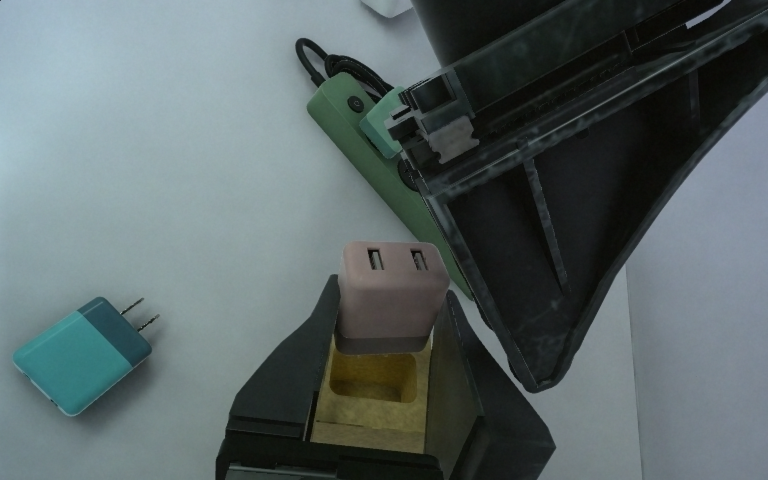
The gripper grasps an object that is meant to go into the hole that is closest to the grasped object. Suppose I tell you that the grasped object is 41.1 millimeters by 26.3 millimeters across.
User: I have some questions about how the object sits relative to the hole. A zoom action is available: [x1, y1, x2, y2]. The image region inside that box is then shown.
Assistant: [310, 240, 550, 480]
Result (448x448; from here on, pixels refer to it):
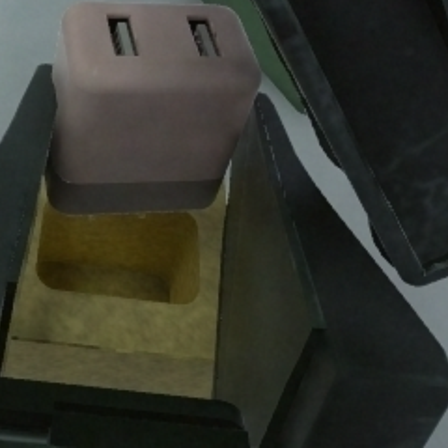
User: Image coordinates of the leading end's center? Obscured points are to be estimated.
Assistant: (115, 212)
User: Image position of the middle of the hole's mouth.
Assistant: (120, 246)
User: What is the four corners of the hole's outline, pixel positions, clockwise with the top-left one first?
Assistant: (45, 190), (197, 211), (201, 307), (33, 287)
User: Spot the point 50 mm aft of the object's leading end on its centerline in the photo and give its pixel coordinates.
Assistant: (153, 73)
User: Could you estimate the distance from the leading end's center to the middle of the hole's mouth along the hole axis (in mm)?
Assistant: 19.8 mm
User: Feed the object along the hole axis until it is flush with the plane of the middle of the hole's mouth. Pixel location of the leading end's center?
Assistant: (102, 254)
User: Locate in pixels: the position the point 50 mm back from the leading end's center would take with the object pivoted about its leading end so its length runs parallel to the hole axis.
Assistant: (155, 81)
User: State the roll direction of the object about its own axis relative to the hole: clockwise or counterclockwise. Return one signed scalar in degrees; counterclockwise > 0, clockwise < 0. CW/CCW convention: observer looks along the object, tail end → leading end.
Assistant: 11
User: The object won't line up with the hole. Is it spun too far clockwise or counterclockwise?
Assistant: It's spun 11° too far counterclockwise.
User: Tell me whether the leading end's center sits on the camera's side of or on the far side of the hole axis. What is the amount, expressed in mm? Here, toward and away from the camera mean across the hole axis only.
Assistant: Camera's side, 4.0 mm
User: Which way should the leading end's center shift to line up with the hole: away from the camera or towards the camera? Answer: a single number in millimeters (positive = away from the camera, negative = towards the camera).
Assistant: 4.0
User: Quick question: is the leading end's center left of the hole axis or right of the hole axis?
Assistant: Left
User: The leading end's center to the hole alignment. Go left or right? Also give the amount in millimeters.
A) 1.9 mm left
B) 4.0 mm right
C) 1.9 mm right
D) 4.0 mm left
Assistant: B
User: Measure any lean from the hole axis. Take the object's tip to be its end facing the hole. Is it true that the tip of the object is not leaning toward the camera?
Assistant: No
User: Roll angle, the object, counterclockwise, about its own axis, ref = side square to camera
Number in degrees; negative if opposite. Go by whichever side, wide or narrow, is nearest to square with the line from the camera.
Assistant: 22
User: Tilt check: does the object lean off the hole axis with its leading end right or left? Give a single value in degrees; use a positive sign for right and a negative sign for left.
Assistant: 1
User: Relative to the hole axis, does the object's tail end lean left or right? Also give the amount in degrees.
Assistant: Left, 1°
